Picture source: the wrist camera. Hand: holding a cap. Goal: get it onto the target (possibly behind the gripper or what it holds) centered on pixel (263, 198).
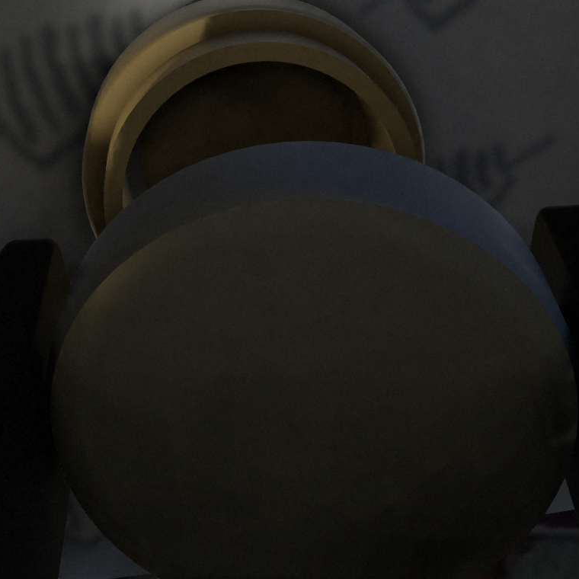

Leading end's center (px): (305, 360)
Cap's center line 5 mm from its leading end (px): (307, 401)
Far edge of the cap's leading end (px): (368, 540)
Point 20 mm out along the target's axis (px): (289, 276)
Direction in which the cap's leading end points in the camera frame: [0.06, -0.38, 0.92]
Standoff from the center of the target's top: 27.2 mm
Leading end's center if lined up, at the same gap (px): (302, 314)
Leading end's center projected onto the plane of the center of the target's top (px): (265, 234)
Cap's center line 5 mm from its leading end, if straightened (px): (315, 392)

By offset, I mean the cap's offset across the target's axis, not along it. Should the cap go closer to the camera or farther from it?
Closer

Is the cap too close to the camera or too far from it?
Too far

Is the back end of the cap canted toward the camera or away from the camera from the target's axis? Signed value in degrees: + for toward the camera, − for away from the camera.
-6

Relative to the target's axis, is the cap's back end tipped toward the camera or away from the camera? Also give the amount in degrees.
Away, 6 degrees
